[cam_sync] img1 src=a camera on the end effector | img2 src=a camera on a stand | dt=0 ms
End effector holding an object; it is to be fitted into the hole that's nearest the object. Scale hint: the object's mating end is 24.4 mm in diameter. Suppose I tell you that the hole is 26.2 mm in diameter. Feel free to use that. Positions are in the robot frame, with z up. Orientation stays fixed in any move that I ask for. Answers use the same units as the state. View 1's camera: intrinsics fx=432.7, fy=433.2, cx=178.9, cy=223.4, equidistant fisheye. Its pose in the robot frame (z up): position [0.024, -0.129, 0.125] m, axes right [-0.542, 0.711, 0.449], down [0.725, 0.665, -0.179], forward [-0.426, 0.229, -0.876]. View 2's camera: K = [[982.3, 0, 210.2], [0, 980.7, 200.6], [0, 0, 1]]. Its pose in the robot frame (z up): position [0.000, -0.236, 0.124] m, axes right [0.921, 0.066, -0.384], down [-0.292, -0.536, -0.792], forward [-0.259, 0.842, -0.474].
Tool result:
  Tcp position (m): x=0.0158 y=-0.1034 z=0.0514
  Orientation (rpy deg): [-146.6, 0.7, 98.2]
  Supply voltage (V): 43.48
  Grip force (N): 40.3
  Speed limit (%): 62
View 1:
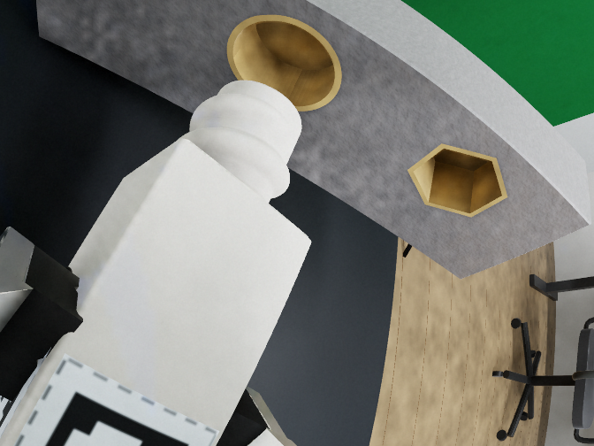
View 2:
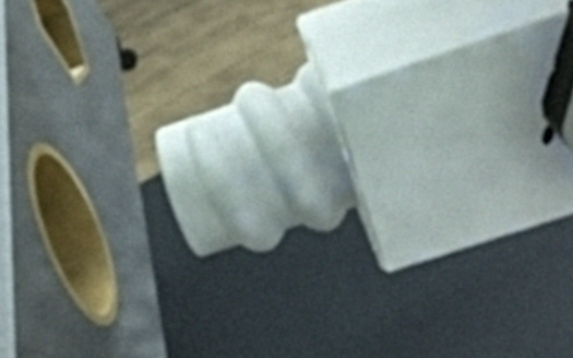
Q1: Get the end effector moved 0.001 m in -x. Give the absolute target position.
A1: x=0.0148 y=-0.1034 z=0.0514

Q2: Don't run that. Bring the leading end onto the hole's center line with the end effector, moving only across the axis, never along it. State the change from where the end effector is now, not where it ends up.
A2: x=0.0001 y=-0.0005 z=0.0003
